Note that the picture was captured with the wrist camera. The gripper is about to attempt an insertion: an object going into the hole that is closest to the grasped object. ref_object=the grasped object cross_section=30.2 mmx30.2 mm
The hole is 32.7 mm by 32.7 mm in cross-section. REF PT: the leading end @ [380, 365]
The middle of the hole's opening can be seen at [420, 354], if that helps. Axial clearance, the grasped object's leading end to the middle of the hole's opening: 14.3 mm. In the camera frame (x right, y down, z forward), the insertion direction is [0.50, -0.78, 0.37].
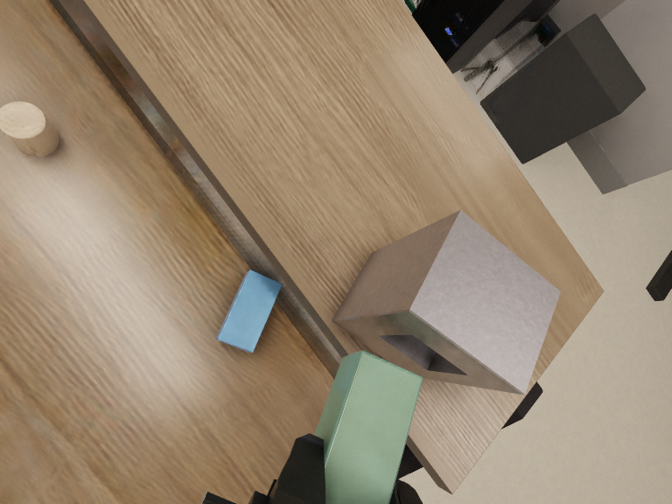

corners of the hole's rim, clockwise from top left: [377, 335], [412, 334], [468, 375], [426, 370]
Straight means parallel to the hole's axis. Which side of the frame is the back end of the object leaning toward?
Right
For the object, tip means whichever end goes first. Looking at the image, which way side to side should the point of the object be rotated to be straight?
Right
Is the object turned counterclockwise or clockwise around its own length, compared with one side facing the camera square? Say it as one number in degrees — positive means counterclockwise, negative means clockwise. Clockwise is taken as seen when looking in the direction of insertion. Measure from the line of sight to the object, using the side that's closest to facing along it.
-18
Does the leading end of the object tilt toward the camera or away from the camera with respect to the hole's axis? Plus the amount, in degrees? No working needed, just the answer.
1° away
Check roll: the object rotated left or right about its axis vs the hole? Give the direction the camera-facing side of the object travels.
left
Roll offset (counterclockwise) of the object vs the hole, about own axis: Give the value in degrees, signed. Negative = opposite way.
+8
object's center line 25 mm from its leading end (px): [363, 421]
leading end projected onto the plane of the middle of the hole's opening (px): [394, 338]
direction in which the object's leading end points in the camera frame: [0.35, -0.83, 0.43]
